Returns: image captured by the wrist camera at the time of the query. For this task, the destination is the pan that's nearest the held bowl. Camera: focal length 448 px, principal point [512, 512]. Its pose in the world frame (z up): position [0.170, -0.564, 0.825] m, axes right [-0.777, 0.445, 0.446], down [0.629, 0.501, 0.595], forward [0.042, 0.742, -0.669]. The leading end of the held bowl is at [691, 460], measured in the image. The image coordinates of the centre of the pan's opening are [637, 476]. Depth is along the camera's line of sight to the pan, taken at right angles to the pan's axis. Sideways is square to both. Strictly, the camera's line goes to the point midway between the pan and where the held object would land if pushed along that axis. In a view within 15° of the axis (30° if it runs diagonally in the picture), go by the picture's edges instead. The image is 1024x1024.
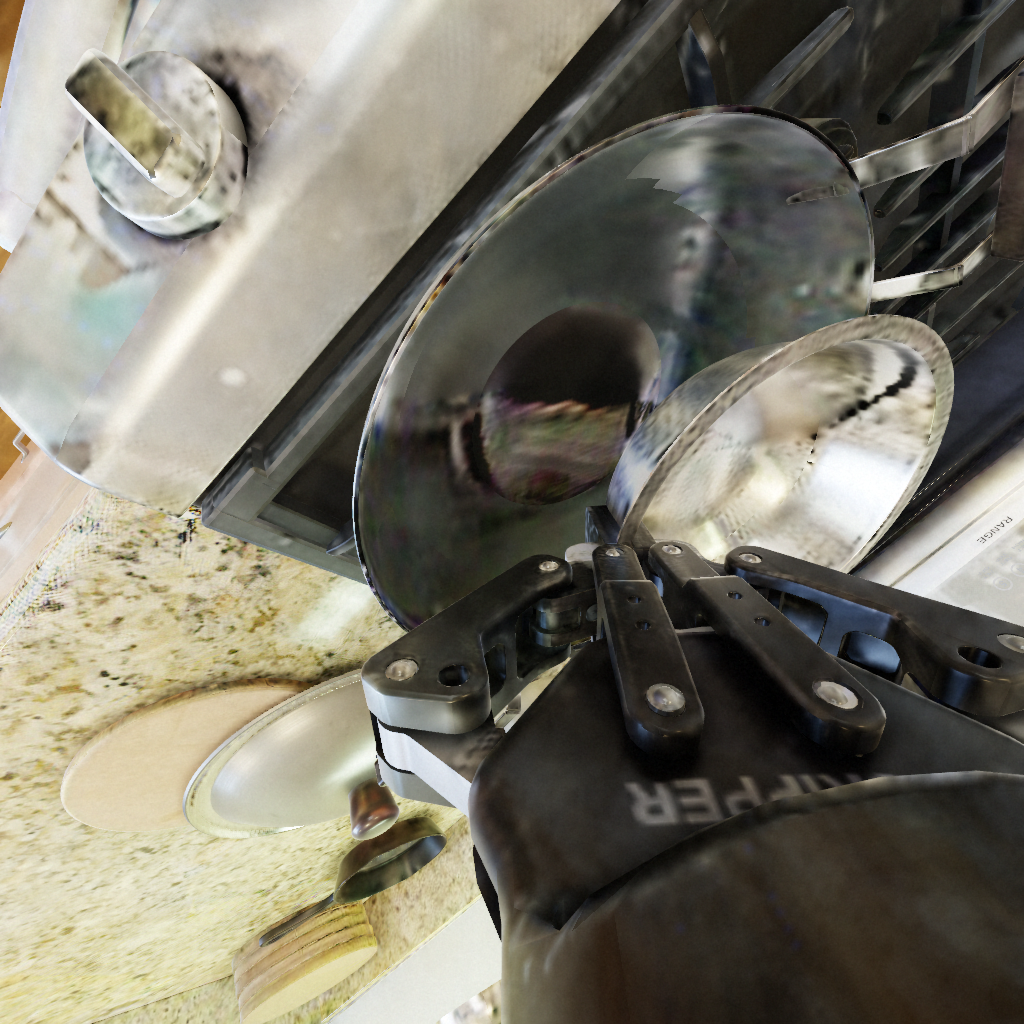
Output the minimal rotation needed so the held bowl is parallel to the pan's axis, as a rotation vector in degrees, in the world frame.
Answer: [-8, -3, 0]
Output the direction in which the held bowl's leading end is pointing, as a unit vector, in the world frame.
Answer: [-0.05, 0.14, -0.99]
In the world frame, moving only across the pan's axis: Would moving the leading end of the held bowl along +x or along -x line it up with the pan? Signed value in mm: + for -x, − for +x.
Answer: -17.7
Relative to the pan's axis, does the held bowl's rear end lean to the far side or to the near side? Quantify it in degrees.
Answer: 9 deg to the near side
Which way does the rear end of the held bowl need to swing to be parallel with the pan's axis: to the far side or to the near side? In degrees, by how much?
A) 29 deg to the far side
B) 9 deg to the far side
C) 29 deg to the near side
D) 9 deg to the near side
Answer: B
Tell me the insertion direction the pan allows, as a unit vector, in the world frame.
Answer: [0.00, 0.00, -1.00]
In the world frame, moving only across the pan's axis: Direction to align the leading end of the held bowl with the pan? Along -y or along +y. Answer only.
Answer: +y
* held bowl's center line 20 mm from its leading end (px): [723, 483]
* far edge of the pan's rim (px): [728, 540]
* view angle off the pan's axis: 56 deg
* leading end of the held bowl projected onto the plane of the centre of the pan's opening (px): [662, 440]
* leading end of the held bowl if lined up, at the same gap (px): [663, 498]
